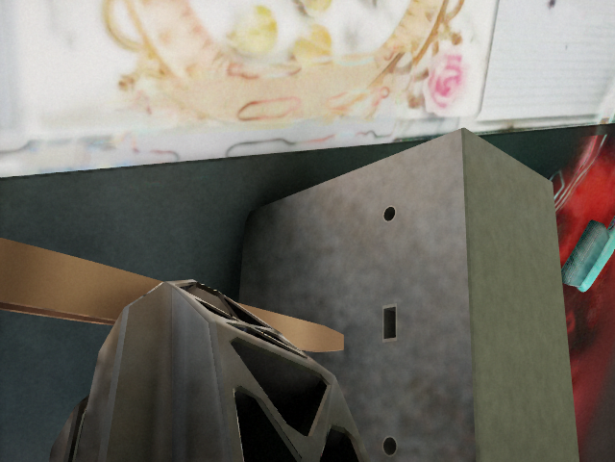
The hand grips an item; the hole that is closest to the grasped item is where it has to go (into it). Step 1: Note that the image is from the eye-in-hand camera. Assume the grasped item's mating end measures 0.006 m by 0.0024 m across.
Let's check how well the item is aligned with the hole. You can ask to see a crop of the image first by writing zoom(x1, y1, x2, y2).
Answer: zoom(290, 312, 440, 462)
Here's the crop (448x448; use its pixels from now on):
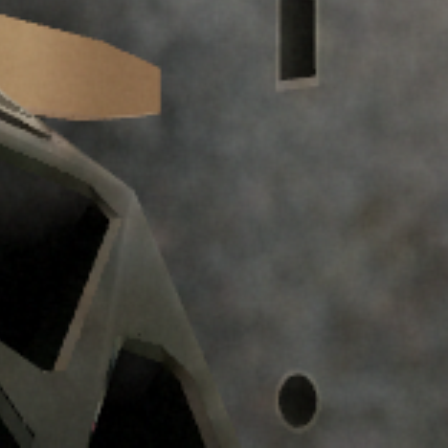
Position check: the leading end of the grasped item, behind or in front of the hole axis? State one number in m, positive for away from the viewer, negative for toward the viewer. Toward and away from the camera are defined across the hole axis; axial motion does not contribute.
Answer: -0.0012
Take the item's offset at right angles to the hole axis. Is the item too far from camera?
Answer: No
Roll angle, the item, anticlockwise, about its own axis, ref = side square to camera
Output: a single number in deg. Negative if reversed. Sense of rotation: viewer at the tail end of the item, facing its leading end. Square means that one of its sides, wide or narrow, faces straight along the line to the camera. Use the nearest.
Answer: 15
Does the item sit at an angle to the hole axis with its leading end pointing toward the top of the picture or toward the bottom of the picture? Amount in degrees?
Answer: 0 degrees
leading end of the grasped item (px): (147, 92)
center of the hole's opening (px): (297, 32)
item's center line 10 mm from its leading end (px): (43, 71)
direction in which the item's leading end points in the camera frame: [0.75, 0.25, 0.62]
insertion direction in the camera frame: [0.73, 0.26, 0.63]
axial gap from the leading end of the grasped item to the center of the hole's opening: 0.0156 m
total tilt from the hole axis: 1 degree
